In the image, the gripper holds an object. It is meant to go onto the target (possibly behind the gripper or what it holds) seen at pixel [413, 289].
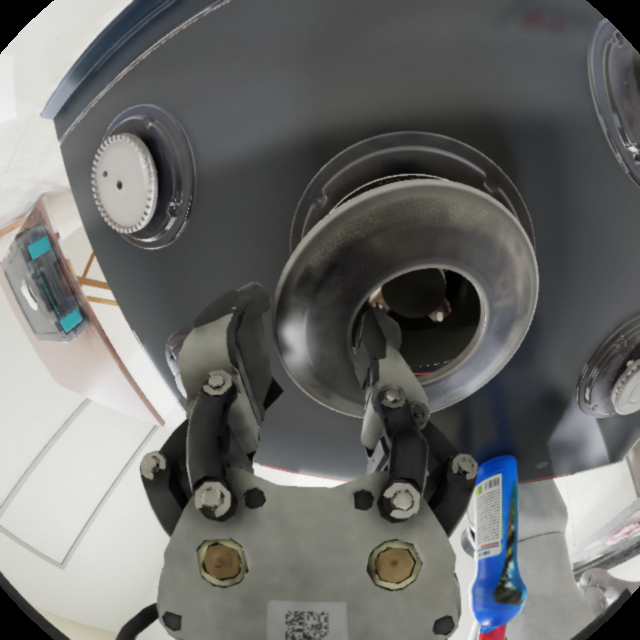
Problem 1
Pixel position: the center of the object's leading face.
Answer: [419, 328]

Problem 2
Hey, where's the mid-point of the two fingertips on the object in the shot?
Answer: [314, 319]

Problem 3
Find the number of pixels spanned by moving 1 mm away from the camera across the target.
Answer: 1.5

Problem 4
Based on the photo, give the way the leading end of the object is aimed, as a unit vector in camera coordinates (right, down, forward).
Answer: [-0.02, -0.56, 0.83]

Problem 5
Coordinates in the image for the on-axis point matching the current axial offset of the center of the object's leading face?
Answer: [413, 330]

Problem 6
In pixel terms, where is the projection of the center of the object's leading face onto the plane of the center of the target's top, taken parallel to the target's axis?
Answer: [418, 287]

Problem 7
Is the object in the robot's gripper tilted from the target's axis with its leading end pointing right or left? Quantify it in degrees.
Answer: left, 17 degrees

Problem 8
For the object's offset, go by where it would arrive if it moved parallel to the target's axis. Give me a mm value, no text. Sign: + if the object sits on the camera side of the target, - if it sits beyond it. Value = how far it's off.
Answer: 1.3
